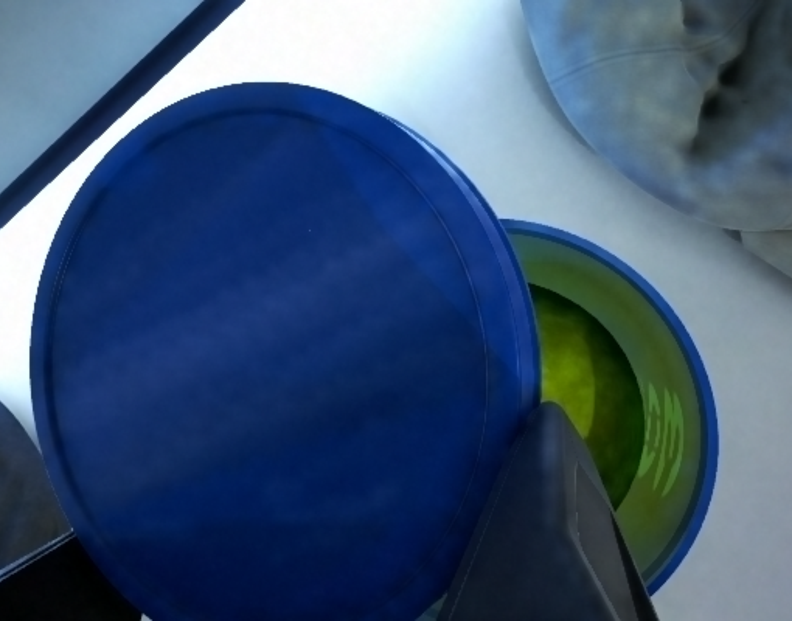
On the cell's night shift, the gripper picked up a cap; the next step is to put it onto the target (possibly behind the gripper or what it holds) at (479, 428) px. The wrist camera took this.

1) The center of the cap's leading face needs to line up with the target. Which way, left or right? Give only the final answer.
right
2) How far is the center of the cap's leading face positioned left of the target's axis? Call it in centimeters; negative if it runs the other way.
2.74
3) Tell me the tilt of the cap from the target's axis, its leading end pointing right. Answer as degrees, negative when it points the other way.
9.6
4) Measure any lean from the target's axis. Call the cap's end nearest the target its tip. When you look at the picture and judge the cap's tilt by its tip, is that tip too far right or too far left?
The tip is too far right.
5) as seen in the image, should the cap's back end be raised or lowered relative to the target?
it should be raised.
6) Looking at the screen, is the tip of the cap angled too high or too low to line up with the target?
Too high
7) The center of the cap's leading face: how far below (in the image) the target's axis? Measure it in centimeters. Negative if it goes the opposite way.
-1.08
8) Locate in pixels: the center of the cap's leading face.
(268, 366)
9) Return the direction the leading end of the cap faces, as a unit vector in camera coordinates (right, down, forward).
[0.46, 0.00, 0.89]
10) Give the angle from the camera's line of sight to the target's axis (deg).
7.2
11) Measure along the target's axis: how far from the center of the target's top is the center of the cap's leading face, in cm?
Hard to tell when looking along the axis: roughly 2.20 to 3.60 cm. A look from the side would help.
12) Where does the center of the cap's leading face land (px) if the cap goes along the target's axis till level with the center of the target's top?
(331, 367)
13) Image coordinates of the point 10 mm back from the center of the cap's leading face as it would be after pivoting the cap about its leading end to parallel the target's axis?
(239, 365)
